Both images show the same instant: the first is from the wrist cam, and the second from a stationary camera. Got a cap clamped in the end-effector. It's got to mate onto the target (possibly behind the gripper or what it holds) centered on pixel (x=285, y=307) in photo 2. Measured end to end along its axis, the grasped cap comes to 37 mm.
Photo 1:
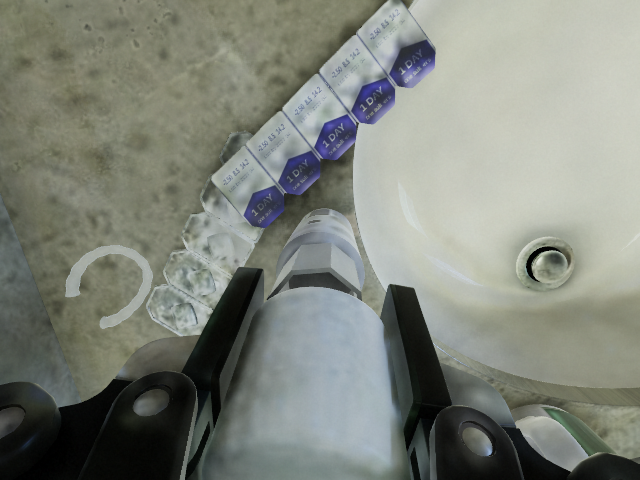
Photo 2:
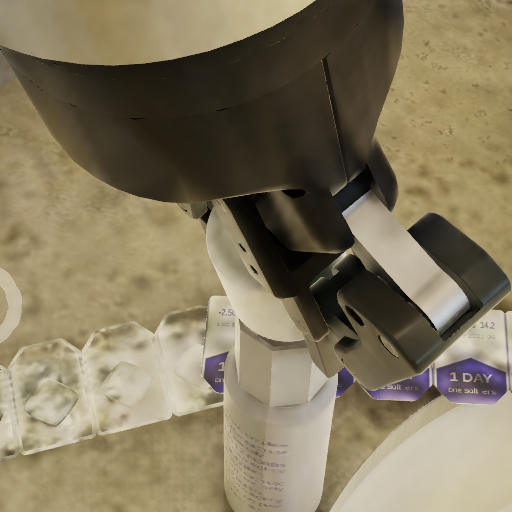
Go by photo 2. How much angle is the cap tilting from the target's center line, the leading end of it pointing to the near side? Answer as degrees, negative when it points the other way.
-10

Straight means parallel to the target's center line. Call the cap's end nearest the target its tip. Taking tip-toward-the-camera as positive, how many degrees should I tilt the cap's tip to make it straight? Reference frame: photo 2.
10 degrees

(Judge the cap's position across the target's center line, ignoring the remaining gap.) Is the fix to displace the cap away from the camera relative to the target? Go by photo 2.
Yes

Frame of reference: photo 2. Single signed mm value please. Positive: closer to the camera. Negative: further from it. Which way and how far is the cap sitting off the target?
1.4

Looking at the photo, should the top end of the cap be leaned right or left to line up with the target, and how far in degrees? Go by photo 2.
Right, 11°

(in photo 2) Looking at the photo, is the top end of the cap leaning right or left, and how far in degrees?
Left, 11°

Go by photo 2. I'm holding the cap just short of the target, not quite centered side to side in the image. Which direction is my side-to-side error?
Rightward.

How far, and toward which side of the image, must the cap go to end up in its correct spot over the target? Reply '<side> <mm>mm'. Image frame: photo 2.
left 0.9mm
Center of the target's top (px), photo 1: [315, 313]
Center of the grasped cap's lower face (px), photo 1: [318, 338]
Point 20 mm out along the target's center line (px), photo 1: [310, 350]
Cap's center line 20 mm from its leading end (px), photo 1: [310, 409]
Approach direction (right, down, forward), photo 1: [0.04, -0.21, 0.98]
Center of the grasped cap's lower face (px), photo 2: [290, 285]
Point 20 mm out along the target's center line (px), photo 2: [288, 267]
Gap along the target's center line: 13.4 mm
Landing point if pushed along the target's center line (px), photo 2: [288, 311]
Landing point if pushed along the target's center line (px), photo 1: [320, 315]

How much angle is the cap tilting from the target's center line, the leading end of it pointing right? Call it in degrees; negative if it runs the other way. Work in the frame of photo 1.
1
